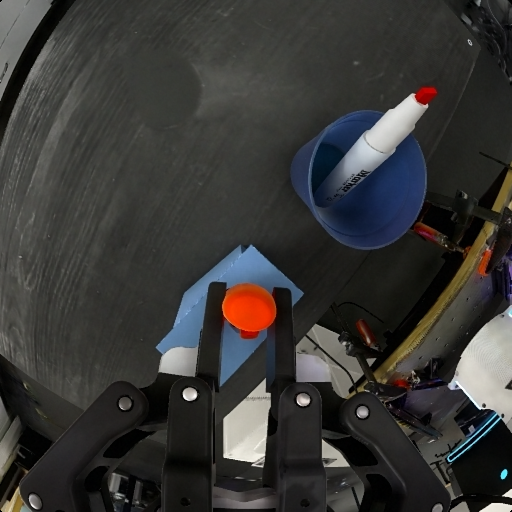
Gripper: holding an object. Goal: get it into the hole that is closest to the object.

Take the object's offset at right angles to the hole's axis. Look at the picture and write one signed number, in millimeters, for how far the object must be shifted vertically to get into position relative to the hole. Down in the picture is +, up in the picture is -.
+3.1 mm
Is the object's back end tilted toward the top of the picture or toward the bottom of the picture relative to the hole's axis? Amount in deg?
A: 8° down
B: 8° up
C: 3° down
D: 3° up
C
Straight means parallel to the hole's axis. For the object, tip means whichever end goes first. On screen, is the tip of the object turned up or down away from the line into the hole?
up
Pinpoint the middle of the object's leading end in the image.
[245, 301]
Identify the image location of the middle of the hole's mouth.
[243, 306]
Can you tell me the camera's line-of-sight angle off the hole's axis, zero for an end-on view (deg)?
7
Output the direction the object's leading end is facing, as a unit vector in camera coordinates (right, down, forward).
[-0.08, 0.10, 0.99]
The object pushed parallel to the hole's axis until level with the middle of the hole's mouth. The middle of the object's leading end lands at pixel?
[245, 301]
